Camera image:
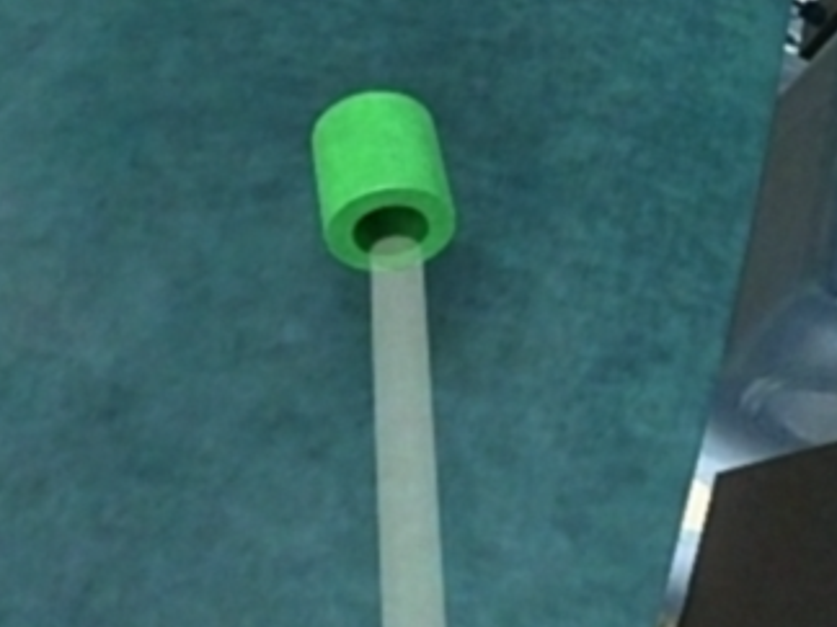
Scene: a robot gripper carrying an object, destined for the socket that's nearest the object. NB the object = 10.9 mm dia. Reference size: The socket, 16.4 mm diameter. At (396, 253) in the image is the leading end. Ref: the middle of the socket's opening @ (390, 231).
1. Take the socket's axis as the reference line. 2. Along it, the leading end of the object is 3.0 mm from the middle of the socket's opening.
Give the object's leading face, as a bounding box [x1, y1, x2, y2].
[370, 236, 422, 270]
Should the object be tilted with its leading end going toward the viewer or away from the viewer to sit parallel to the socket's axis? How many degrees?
toward, 3.7°
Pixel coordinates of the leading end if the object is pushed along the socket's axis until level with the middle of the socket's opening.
(394, 243)
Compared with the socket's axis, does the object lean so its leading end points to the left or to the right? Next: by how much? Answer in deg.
right, 5.5°
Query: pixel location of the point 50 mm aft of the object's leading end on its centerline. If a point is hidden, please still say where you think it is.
(405, 448)
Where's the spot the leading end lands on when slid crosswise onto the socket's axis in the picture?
(392, 241)
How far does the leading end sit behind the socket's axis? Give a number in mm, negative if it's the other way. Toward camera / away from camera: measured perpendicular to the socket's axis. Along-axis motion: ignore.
4.3
